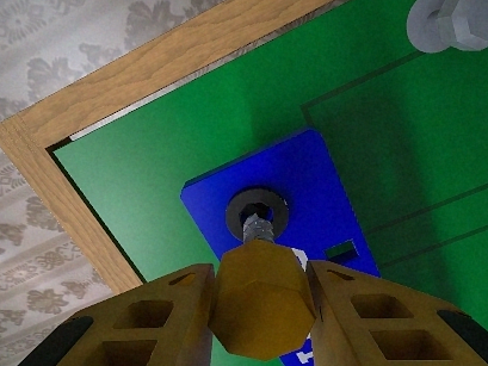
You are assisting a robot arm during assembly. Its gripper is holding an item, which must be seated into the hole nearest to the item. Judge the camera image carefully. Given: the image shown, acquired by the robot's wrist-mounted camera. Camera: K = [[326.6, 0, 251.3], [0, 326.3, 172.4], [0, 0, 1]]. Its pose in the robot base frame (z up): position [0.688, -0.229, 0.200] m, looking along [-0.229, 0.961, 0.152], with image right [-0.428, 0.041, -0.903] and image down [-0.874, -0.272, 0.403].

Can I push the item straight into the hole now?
Yes. It's lined up and straight, so slide it straight in.
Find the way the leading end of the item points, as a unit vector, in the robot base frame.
[0.11, 0.99, -0.01]
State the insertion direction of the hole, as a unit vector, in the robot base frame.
[0.10, 0.99, 0.00]
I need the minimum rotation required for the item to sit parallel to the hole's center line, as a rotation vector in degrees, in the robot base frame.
[0, 0, 1]
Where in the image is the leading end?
(257, 224)
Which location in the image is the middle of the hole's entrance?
(256, 217)
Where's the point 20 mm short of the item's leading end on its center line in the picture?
(259, 258)
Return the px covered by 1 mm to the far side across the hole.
2.3
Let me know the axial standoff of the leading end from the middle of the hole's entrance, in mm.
6
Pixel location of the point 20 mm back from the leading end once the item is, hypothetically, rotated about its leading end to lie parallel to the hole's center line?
(259, 257)
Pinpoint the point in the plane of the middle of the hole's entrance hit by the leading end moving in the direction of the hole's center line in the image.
(257, 217)
